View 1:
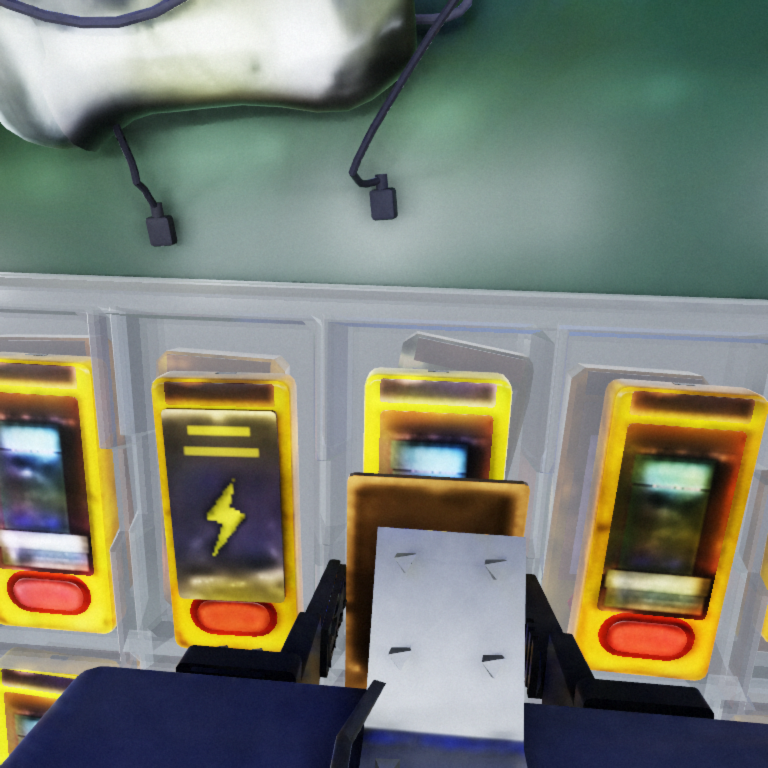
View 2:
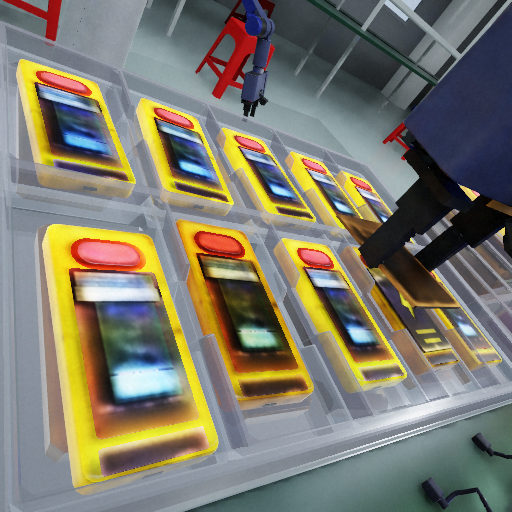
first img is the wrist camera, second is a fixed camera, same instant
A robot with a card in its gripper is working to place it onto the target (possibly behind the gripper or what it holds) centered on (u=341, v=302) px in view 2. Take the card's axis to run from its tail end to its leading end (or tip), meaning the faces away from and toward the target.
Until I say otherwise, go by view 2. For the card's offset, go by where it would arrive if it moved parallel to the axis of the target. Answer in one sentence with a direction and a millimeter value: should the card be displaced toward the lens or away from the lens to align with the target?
It should be displaced 1.4 mm away from the lens.
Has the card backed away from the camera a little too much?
No
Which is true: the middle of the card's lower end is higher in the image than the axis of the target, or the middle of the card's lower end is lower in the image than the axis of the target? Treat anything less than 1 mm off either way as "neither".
lower
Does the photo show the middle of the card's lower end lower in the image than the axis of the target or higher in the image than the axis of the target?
lower
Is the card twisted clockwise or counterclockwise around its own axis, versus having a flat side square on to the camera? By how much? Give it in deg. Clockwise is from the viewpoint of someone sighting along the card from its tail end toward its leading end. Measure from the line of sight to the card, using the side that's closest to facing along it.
clockwise, 28°
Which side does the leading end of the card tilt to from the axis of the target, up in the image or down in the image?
down
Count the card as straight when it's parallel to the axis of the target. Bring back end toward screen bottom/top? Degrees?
Toward screen bottom, 6°
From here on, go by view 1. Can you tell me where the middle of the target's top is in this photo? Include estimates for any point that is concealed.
(430, 527)
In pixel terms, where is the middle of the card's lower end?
(430, 594)
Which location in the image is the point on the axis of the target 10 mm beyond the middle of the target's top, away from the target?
(430, 539)
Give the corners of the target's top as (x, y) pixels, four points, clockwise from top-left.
(364, 373), (513, 380), (489, 663), (358, 653)
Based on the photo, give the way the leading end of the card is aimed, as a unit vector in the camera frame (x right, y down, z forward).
[0.05, -0.34, 0.94]
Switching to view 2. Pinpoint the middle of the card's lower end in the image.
(395, 260)
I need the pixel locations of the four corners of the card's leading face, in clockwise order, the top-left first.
(335, 215), (381, 225), (459, 309), (413, 308)
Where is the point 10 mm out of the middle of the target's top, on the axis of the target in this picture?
(350, 294)
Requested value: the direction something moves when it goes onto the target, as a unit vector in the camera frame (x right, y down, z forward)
[-0.52, 0.66, 0.55]
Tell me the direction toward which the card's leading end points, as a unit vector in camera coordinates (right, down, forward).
[-0.46, 0.73, 0.50]
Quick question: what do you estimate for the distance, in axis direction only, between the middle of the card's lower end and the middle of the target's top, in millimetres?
53.7 mm
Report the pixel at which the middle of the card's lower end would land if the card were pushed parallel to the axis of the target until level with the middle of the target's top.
(344, 306)
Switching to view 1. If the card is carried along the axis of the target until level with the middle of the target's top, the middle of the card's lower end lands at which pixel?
(429, 517)
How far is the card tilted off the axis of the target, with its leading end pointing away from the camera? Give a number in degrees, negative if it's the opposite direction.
-6
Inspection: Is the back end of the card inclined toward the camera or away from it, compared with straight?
The back end is inclined 6° away from the camera.
